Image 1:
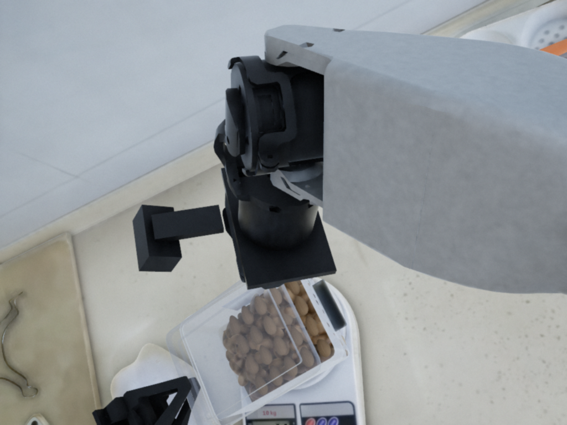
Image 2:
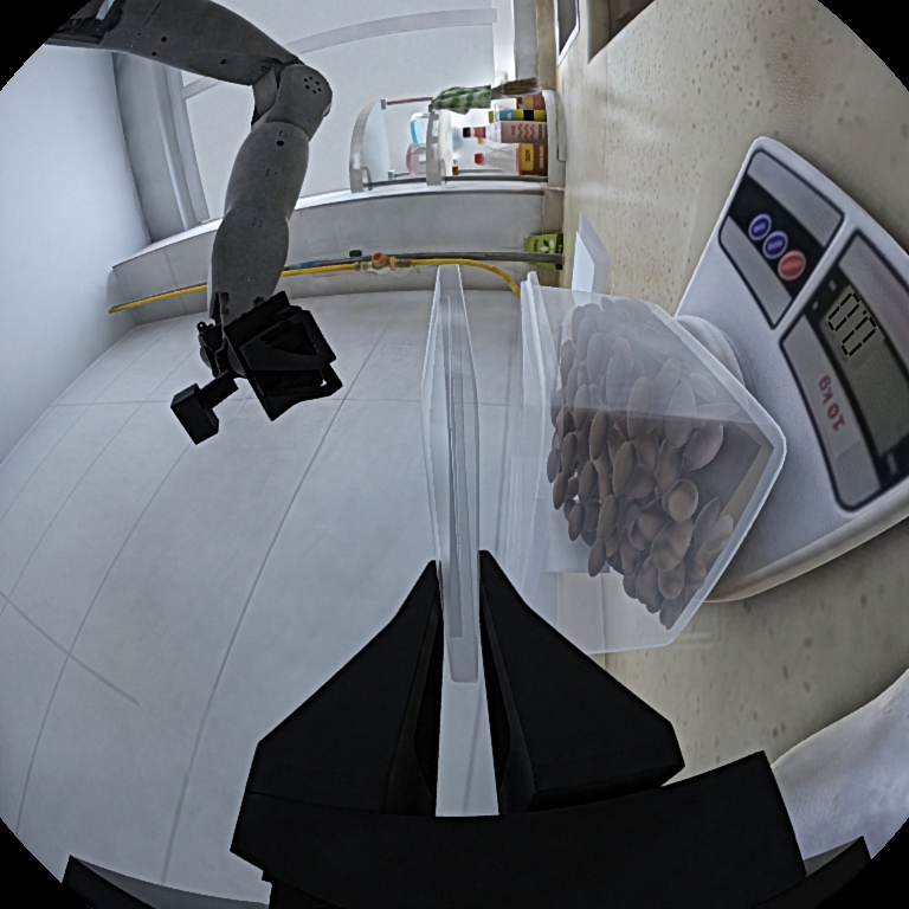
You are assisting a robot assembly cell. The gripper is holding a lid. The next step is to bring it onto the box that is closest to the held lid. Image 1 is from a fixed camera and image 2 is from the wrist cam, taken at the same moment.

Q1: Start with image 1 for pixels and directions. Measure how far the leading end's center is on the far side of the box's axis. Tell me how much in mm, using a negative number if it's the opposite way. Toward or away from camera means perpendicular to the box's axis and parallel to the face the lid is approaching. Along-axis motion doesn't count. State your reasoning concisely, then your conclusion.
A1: Image 1: leading end at x=240, y=350, box at x=254, y=339
Image 2: leading end at x=467, y=441, box at x=516, y=444
Let g be the gap along the axis, d the offset away from image 1's camera, and s the offset downward in image 1
s ≈ 12.7 mm
In image 1 it looks 14.1 mm out along the axis: 0.43 g + 0.9 d - 0.02 s = 14.1
In image 2 it looks 20.8 mm out along the axis: 1.0 g - 0.01 d - 0.02 s = 20.8
Solving: g = 21.1 mm, d = 5.9 mm
Answer: 5.9
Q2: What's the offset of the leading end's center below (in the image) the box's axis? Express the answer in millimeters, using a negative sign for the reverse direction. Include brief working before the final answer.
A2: Leading end at x=240, y=350, box at x=254, y=339
Gap along the axis ≈ 21.1 mm
Pushed straight on, it lands at x=248, y=350
Its miss has a component of 11.7 px down in the image
Scale that way ≈ 0.92 px/mm
Offset = 11.7 / 0.92 = 12.7 mm
Answer: 12.7
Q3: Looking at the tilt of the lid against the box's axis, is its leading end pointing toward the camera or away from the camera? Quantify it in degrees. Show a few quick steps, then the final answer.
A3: Leading end at x=240, y=350
10 mm back along its center line: x=234, y=350
If it were straight, that would be at x=235, y=350
The difference has a component of 1.2 px away from the camera
At about 0.84 px/mm, that's 1.2 / 0.84 = 1.4 mm
Its back end leans asin(1.4 / 10) = 8° that way, so its leading end points toward the camera
Answer: Toward, 8°
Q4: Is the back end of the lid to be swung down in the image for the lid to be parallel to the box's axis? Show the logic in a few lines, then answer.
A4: Leading end at x=240, y=350
10 mm back along its center line: x=234, y=350
If it were straight, that would be at x=235, y=350
The difference has a component of 0.7 px down in the image
At about 0.96 px/mm, that's 0.7 / 0.96 = 0.7 mm
Its back end leans asin(0.7 / 10) = 4° that way, so its leading end points up in the image
Answer: No
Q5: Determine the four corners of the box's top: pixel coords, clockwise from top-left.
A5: x=179, y=325, x=290, y=256, x=339, y=355, x=217, y=424
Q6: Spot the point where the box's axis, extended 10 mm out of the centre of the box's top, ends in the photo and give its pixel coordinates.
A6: x=250, y=339
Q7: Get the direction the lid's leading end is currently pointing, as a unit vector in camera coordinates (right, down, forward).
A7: [0.52, 0.16, 0.84]
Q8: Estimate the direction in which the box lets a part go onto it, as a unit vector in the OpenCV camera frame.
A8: [0.39, 0.23, 0.89]
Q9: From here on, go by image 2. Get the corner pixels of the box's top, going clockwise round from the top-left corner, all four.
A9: x=521, y=276, x=528, y=419, x=498, y=669, x=513, y=451
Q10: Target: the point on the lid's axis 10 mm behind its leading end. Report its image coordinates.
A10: x=444, y=442
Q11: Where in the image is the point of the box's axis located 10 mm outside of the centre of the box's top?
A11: x=494, y=442
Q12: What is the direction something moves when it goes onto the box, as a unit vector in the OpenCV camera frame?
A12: [0.99, 0.06, -0.13]
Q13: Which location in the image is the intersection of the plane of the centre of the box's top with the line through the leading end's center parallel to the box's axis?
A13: x=517, y=444
